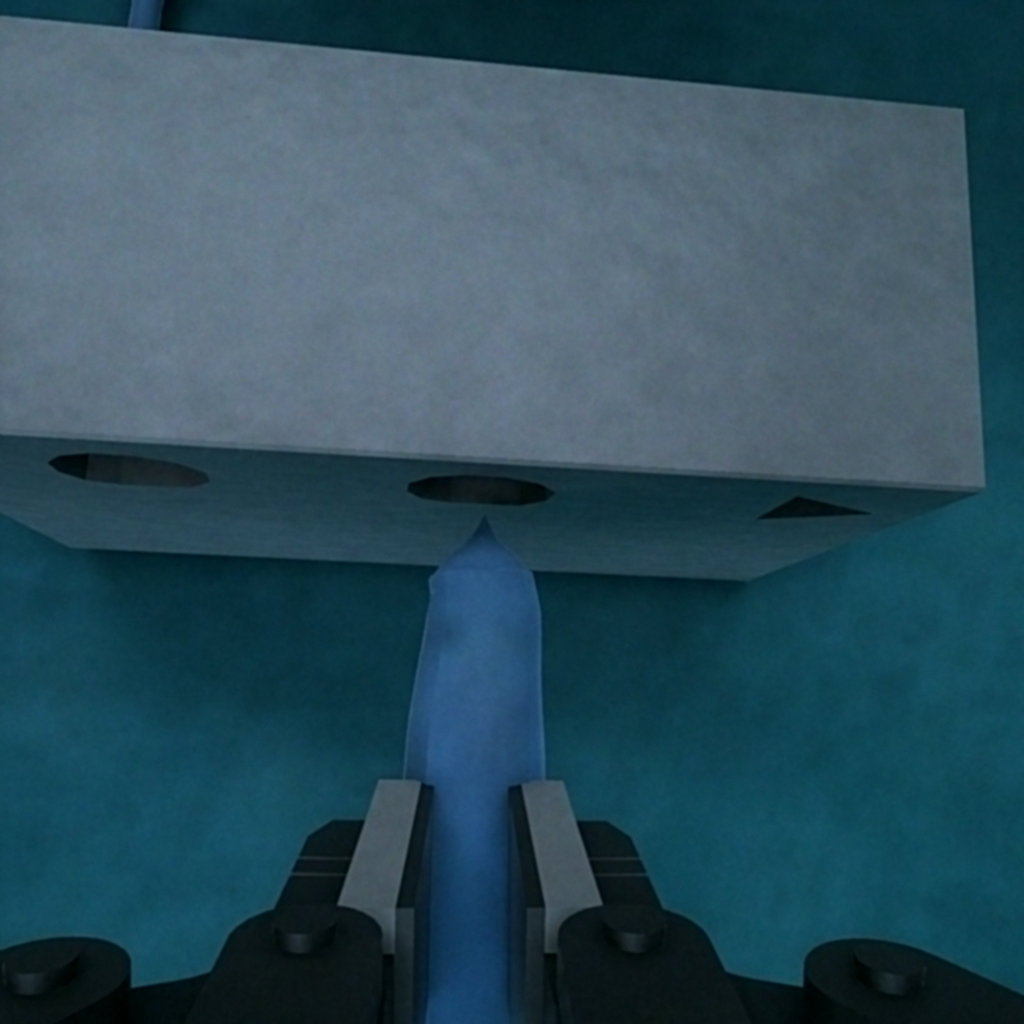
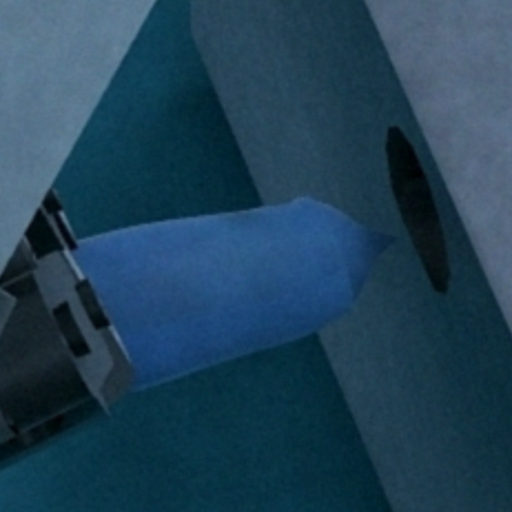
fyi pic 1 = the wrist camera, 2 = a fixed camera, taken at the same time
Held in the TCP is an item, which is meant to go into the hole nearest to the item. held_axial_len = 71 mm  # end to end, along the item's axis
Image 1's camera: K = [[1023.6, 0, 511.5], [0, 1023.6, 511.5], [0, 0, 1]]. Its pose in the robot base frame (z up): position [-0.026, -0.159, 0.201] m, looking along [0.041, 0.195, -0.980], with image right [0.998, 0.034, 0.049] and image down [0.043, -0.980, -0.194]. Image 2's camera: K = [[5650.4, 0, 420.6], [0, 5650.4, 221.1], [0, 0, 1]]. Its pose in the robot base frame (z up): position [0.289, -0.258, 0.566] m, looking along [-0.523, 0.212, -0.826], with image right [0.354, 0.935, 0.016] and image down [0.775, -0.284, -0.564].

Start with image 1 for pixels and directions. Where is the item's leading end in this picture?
[484, 513]

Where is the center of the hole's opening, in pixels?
[480, 492]

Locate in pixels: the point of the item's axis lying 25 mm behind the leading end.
[476, 707]

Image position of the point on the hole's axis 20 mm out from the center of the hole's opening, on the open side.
[474, 648]

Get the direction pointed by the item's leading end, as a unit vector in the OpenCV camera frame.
[0.04, -0.97, 0.25]

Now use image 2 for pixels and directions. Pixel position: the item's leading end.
[399, 237]

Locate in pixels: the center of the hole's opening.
[417, 211]

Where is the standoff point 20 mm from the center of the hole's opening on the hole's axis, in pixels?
[239, 265]

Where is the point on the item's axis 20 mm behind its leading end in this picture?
[222, 284]

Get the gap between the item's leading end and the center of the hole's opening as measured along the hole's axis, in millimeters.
2

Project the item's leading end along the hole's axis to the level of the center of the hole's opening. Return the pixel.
[419, 230]

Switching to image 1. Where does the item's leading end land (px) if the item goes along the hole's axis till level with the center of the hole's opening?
[485, 496]

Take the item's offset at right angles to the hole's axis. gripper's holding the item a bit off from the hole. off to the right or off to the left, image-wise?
to the right

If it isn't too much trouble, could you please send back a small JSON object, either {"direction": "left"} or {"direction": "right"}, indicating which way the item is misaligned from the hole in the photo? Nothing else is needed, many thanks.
{"direction": "right"}

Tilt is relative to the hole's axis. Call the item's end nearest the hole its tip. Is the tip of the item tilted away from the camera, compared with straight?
Yes

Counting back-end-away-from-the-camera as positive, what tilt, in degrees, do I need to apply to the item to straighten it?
3 degrees

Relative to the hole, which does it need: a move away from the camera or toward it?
toward

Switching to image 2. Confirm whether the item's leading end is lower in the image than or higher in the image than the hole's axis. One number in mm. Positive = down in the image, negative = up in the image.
+2

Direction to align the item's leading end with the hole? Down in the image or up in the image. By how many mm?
2 mm up
